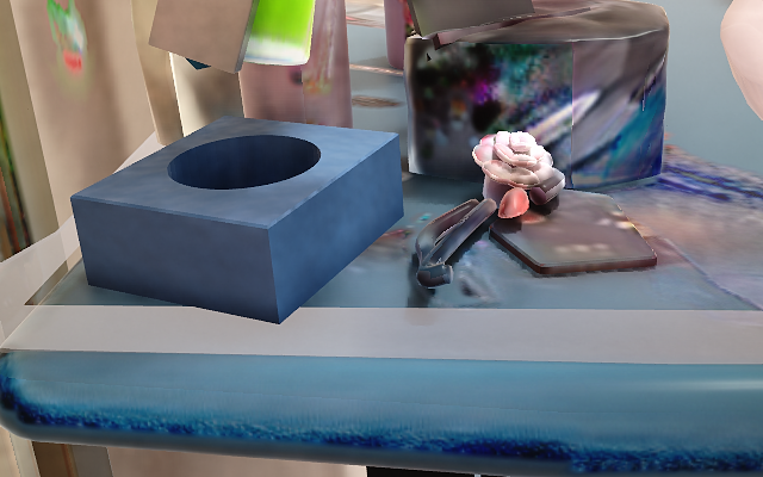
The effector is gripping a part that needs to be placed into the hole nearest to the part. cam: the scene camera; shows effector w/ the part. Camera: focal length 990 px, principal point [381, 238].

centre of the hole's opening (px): [244, 160]
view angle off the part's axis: 82°
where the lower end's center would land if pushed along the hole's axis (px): [248, 160]
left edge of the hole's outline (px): [166, 169]

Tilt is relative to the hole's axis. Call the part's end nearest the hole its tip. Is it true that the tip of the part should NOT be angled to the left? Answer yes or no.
yes

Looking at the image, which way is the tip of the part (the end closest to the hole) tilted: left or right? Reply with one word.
left

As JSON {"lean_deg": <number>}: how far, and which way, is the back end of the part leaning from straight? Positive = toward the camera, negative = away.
{"lean_deg": -5}

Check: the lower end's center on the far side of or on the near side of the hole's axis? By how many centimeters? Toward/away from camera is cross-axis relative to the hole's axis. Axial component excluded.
near side, 0.02 cm
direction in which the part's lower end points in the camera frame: [-0.19, 0.94, 0.30]
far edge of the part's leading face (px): [230, 38]
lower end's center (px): [233, 49]
